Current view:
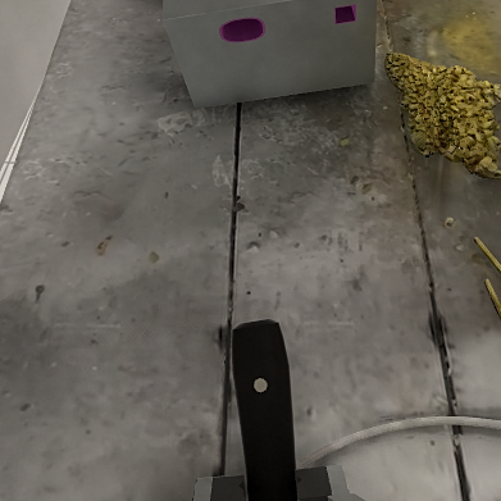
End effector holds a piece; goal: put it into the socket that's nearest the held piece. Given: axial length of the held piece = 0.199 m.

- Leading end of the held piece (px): (257, 319)
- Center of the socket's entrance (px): (242, 30)
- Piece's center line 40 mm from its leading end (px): (267, 451)
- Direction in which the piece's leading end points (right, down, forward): [-0.08, -0.97, 0.22]
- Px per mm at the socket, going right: 2.1
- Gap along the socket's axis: 137.7 mm
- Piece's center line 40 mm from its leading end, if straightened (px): (265, 454)
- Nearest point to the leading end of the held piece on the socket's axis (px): (262, 315)
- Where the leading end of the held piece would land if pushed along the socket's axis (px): (238, 36)

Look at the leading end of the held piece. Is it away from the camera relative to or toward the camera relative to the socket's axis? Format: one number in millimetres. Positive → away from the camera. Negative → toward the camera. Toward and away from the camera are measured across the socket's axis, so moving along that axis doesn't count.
3.6

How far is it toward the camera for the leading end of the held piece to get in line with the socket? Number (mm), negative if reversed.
3.6

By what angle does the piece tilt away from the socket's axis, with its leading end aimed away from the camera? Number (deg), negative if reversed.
-23

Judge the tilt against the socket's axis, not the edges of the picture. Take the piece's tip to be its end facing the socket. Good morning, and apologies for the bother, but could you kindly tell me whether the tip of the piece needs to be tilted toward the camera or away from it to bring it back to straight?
Away

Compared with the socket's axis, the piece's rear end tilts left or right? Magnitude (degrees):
0°
